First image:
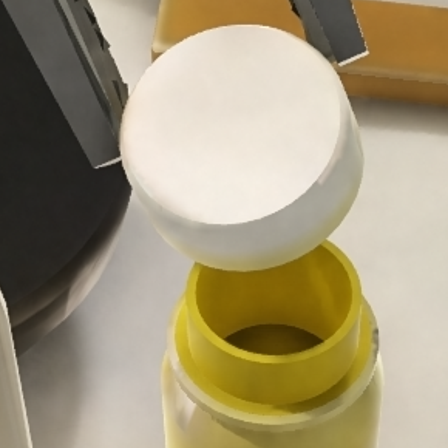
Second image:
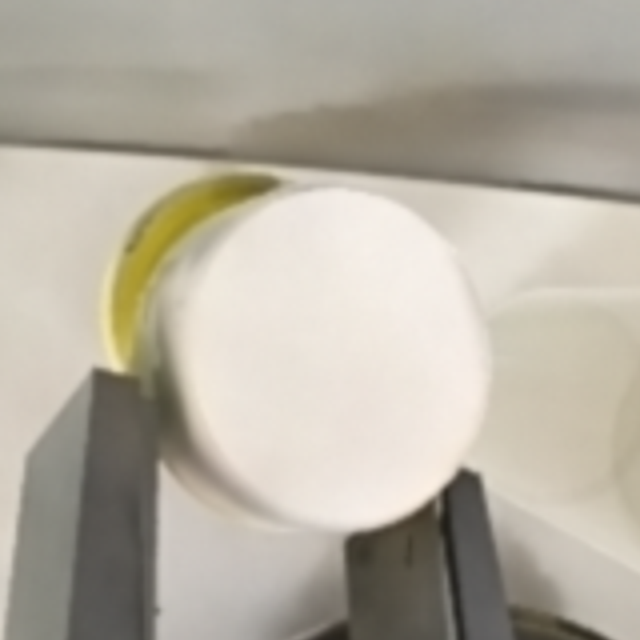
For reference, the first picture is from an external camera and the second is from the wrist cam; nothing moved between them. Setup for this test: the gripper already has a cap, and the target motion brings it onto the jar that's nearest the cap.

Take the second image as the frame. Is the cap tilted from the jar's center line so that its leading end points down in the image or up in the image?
Down
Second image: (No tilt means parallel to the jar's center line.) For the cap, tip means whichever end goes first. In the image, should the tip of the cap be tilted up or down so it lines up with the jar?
up
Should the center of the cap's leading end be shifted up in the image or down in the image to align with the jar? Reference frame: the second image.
Up
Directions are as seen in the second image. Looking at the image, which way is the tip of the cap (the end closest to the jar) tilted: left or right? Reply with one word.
left
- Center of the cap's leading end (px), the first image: (253, 170)
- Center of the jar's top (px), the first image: (274, 292)
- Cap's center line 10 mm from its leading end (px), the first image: (237, 136)
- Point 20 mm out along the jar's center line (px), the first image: (275, 202)
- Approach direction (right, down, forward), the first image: [-0.07, 0.55, 0.83]
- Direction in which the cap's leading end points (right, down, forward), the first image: [0.12, 0.30, 0.95]
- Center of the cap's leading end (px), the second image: (283, 365)
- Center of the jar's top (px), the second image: (256, 312)
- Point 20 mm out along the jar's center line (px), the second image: (274, 314)
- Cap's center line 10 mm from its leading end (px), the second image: (328, 357)
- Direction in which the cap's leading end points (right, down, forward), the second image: [-0.33, 0.00, 0.94]
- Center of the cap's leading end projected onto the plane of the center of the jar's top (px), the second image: (262, 356)
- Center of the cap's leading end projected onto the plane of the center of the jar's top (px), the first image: (253, 271)
